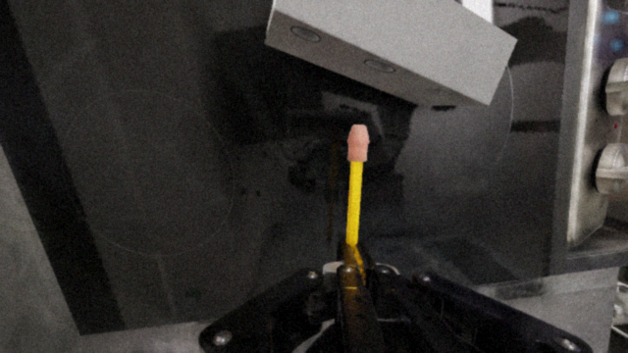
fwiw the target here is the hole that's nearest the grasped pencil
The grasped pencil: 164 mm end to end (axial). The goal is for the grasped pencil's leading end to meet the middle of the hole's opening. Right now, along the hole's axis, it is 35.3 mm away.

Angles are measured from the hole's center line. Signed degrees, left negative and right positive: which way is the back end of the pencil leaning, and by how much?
+15°
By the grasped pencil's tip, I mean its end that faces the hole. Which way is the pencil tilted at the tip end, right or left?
Left
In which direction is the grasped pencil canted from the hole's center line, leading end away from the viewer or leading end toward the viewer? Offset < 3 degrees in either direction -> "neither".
neither
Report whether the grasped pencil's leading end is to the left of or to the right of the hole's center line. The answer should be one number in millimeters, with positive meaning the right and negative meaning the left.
-0.5
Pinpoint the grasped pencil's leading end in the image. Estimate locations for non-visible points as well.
(359, 124)
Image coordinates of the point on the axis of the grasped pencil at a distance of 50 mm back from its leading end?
(354, 203)
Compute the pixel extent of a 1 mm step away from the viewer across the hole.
0.5
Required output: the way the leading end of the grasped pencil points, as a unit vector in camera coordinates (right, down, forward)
[0.04, -0.99, -0.16]
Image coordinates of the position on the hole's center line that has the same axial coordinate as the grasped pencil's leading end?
(360, 125)
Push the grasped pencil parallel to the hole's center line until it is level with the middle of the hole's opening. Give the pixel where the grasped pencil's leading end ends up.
(378, 66)
